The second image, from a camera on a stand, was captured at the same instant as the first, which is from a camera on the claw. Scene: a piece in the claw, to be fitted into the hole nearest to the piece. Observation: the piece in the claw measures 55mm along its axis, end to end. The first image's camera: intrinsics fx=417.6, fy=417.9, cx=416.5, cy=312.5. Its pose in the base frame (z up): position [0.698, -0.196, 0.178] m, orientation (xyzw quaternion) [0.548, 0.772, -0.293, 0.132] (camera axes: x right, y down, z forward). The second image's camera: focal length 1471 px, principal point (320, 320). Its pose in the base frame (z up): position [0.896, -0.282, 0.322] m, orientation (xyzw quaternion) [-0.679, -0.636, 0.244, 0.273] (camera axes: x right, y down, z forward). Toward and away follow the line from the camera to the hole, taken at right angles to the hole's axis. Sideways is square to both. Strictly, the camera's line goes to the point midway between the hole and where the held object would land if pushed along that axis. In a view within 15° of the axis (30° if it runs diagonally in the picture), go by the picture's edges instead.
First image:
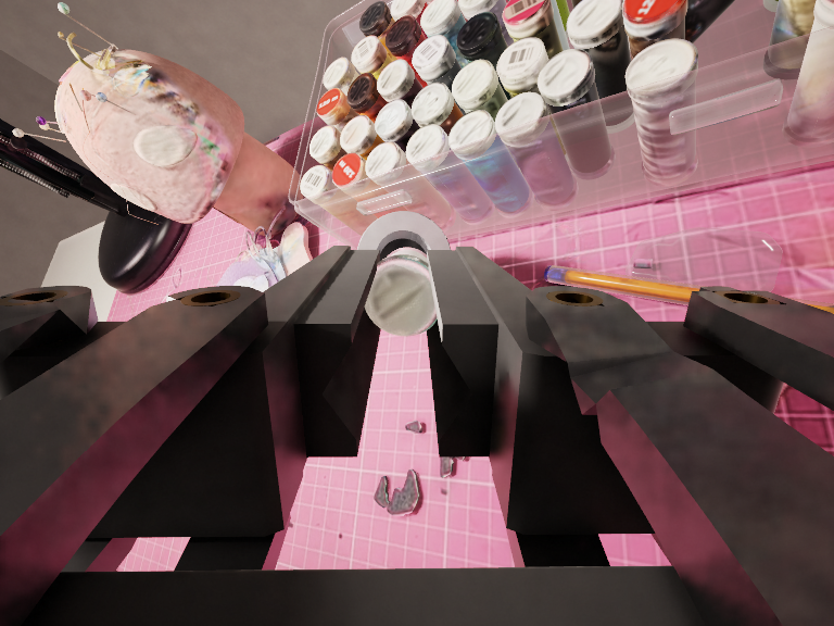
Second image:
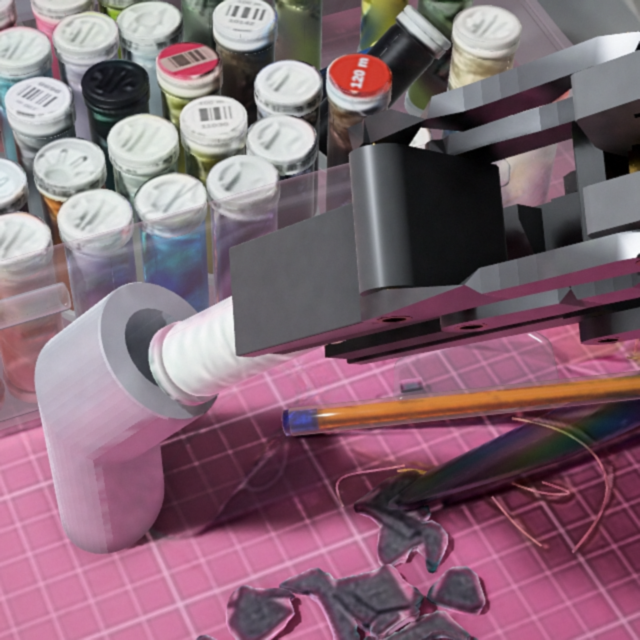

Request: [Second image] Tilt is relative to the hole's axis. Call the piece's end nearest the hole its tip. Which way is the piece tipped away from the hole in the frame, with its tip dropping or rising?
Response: rising
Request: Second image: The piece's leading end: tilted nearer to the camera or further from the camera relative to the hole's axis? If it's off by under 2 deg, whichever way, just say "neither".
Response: Further
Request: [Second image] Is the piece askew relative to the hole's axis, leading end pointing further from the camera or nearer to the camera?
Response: Further
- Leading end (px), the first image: (408, 274)
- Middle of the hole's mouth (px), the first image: (404, 259)
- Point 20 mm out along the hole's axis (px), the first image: (404, 254)
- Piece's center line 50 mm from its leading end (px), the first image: (401, 288)
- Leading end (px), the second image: (181, 366)
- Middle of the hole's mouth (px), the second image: (163, 349)
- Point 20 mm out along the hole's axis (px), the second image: (215, 312)
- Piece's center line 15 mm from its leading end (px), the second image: (220, 345)
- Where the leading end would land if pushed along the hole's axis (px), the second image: (173, 371)
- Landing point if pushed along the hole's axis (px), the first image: (408, 274)
